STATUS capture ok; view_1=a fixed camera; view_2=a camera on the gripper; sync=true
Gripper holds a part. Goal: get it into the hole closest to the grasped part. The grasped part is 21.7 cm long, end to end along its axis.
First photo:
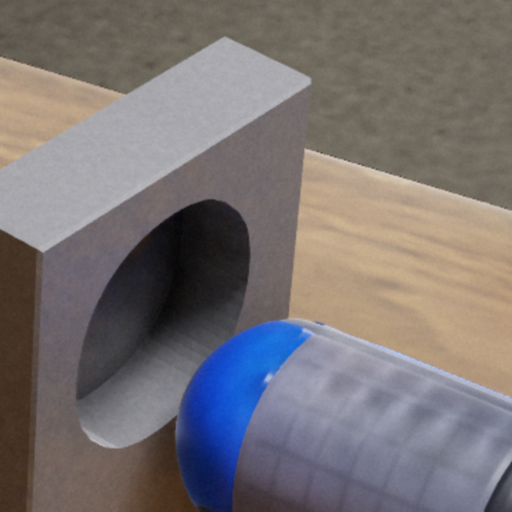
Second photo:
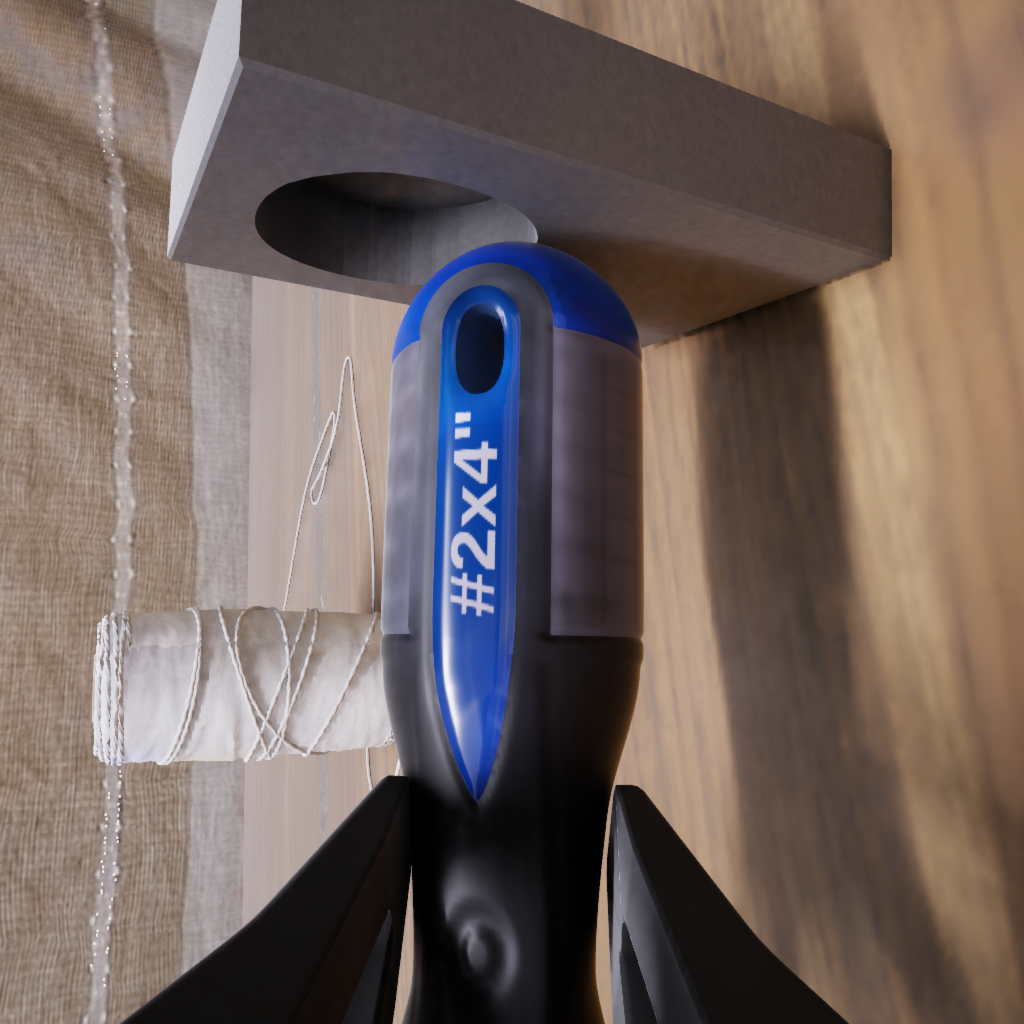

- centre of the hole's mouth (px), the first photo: (165, 324)
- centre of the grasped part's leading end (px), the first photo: (199, 398)
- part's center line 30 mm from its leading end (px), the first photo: (378, 474)
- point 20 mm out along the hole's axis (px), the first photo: (278, 386)
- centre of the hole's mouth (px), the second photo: (397, 237)
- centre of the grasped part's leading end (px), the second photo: (517, 260)
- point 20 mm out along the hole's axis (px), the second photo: (392, 380)
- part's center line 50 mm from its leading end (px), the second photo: (510, 619)
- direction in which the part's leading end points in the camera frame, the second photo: [0.02, -0.98, 0.17]
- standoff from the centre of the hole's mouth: 2.1 mm
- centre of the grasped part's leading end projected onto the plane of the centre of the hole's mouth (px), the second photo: (518, 246)
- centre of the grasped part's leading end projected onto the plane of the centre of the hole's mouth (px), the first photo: (187, 392)

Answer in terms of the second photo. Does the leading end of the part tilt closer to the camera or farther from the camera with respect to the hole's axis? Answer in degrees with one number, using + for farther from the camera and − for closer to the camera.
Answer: 6

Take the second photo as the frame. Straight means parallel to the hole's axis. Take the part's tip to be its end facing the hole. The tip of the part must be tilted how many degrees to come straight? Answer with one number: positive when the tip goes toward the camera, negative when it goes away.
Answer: +6°

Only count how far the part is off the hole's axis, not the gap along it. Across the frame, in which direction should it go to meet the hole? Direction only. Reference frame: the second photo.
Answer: left

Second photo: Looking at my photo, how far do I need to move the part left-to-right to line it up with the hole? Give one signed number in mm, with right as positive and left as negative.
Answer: -16.8 mm

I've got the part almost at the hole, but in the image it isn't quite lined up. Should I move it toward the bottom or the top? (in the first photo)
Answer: top

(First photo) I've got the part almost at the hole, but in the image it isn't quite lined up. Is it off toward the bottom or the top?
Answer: bottom
